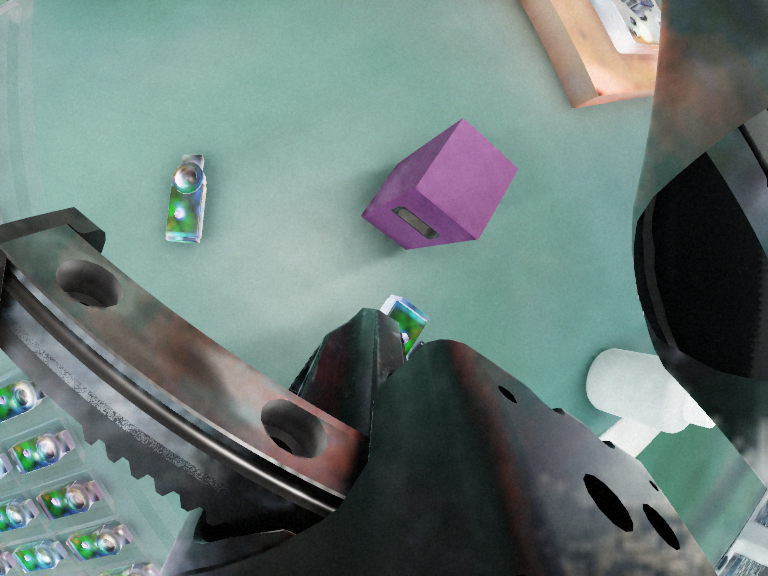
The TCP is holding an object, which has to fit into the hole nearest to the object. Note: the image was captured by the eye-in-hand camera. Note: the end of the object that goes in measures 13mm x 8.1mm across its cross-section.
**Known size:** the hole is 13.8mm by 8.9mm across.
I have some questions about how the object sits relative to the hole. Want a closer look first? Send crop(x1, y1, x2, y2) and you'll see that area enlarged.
crop(370, 170, 530, 330)
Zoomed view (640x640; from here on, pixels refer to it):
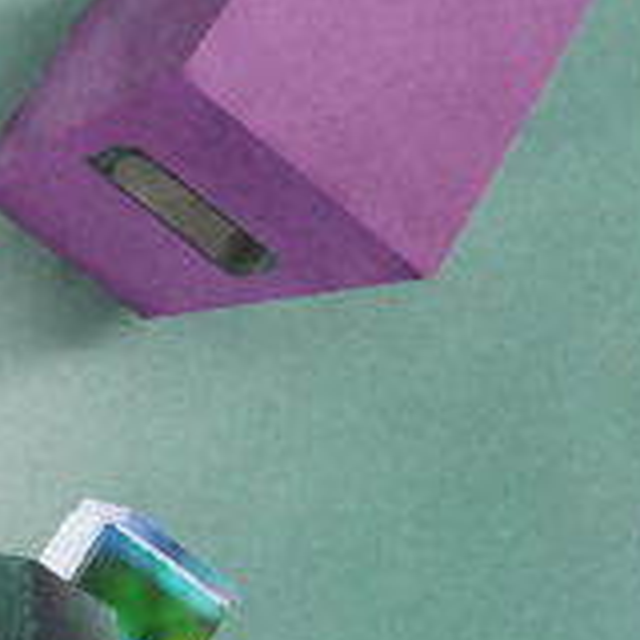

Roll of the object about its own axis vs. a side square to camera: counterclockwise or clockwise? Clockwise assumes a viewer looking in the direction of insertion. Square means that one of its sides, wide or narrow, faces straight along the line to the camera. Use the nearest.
Clockwise

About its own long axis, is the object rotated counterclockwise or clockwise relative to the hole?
Clockwise

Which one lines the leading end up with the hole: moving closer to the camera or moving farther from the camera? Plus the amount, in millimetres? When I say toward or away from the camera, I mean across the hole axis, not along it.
4 mm farther

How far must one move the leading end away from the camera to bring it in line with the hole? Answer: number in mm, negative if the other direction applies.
4

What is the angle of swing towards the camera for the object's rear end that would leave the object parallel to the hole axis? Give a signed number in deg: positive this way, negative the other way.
0

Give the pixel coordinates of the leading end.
(164, 544)

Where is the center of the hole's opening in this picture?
(183, 212)

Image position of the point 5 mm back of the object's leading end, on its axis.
(128, 601)

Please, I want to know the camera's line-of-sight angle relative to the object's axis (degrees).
81

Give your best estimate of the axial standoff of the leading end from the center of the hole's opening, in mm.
24

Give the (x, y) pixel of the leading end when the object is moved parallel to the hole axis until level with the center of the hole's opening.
(324, 283)

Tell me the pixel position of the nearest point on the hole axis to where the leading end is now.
(22, 463)
